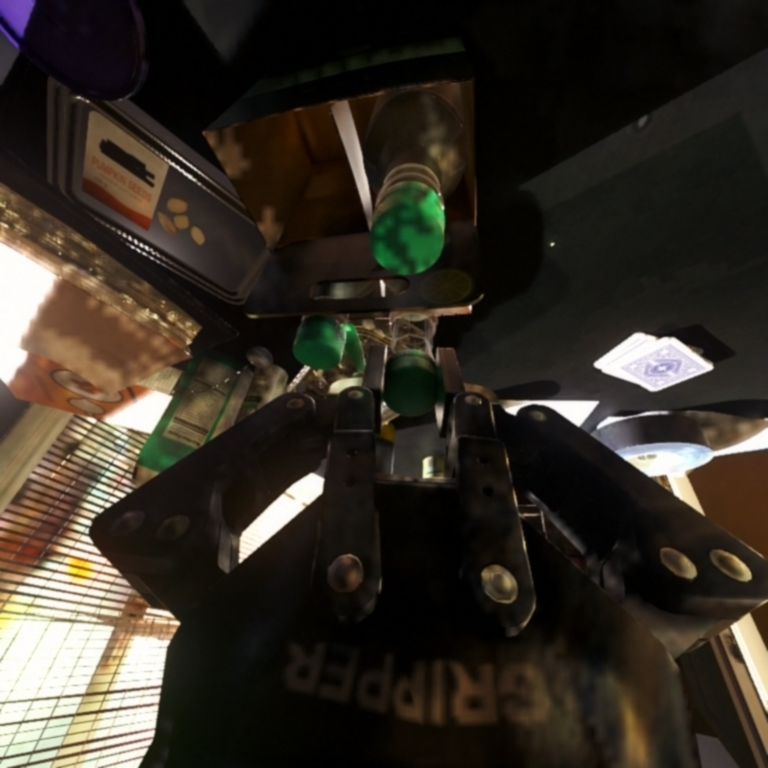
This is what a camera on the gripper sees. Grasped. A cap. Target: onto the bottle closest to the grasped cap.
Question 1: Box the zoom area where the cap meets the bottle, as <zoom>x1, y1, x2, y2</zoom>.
<zoom>320, 310, 450, 440</zoom>
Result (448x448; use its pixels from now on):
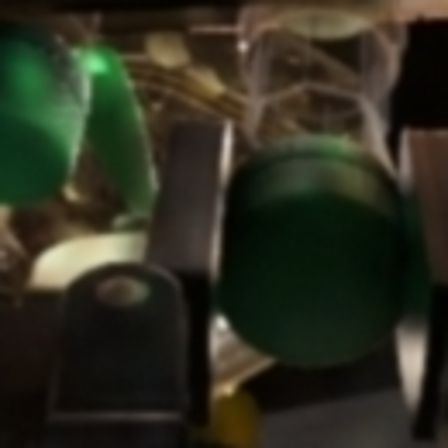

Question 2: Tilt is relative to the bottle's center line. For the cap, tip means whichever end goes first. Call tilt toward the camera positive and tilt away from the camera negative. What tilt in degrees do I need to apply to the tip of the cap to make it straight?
+25.3°

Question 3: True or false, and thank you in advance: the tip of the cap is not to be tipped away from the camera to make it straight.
True

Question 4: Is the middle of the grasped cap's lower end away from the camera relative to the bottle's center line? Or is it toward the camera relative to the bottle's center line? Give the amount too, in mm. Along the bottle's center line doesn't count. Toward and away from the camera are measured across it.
0.0 mm
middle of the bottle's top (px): (313, 131)
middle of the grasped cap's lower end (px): (311, 218)
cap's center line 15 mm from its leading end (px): (312, 276)
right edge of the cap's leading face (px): (404, 221)
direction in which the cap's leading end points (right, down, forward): [0.06, -0.51, 0.86]

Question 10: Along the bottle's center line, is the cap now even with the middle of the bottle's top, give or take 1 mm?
no
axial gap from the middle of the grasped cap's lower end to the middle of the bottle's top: 15.3 mm
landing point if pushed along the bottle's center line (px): (316, 131)
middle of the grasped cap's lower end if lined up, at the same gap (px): (308, 218)
